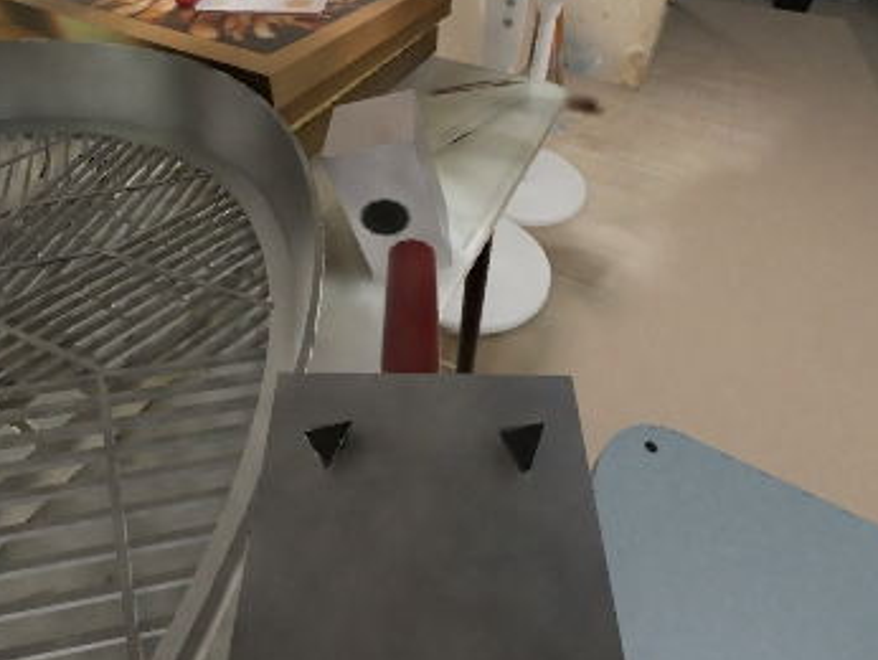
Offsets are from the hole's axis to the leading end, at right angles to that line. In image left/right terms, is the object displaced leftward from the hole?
No
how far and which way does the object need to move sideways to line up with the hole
11.9 mm left
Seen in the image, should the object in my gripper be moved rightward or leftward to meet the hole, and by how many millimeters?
Leftward, 11.9 mm
